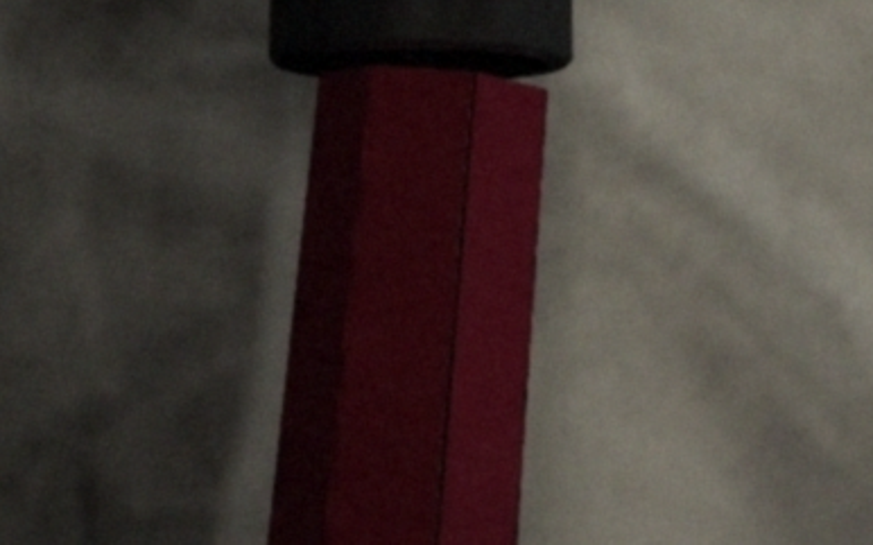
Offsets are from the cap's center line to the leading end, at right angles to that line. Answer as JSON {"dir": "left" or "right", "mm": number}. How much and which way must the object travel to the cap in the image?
{"dir": "left", "mm": 0.8}
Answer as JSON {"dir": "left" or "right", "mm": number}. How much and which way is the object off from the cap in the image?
{"dir": "right", "mm": 0.8}
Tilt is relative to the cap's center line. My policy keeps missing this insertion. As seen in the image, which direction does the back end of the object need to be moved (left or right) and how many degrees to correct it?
Right, 5 degrees
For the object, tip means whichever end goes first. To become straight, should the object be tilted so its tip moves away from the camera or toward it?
It should be tilted so its tip moves toward the camera.
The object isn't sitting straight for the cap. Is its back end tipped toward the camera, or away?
Toward
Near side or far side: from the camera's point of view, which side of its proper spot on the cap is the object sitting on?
Near side
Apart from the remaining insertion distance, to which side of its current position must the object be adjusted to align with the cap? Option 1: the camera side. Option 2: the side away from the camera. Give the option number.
2
